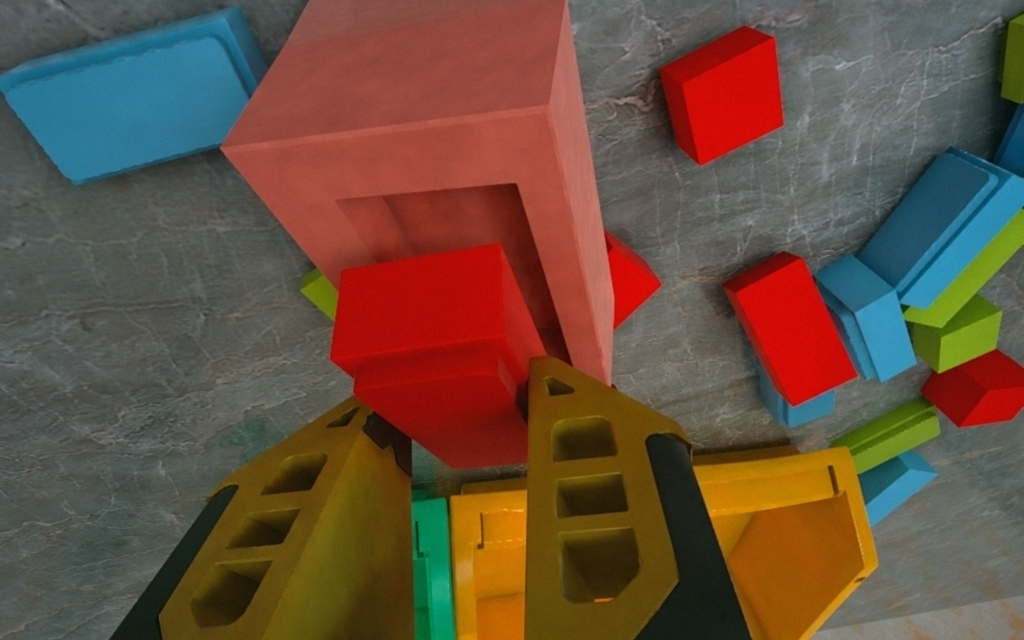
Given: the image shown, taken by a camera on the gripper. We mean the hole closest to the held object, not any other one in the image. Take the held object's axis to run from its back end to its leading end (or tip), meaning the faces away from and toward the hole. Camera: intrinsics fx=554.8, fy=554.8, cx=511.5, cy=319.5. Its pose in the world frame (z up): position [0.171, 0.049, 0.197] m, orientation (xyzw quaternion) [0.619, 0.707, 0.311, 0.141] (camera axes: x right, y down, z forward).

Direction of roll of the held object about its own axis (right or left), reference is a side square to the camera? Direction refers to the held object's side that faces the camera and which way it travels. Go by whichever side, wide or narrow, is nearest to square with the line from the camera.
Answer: Left
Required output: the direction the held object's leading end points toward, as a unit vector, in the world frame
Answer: [-0.40, 0.06, -0.92]
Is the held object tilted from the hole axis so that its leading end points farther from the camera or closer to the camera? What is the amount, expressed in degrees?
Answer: Closer, 2 degrees
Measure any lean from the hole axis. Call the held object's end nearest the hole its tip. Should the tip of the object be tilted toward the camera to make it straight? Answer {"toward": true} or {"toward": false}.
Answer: {"toward": false}
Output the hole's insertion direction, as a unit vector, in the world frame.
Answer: [-0.36, 0.24, -0.90]
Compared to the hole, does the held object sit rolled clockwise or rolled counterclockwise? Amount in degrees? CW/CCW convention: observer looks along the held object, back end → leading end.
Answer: Clockwise, 1 degree
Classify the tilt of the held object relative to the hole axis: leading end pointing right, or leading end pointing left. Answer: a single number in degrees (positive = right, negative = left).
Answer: -10
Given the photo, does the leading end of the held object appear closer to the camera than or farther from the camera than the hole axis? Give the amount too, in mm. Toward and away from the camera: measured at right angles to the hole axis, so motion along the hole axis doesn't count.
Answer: Farther, 3.7 mm
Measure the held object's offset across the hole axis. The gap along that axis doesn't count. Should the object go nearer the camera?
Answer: Yes
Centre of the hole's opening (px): (475, 300)
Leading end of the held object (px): (468, 332)
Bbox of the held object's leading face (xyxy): [340, 241, 555, 389]
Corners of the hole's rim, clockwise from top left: (333, 199), (516, 182), (574, 371), (450, 371)
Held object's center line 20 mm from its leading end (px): (468, 413)
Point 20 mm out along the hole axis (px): (459, 374)
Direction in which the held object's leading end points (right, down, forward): [-0.04, -0.87, 0.49]
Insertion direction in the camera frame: [0.13, -0.83, 0.54]
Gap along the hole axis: 6.9 mm
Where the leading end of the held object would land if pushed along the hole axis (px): (473, 308)
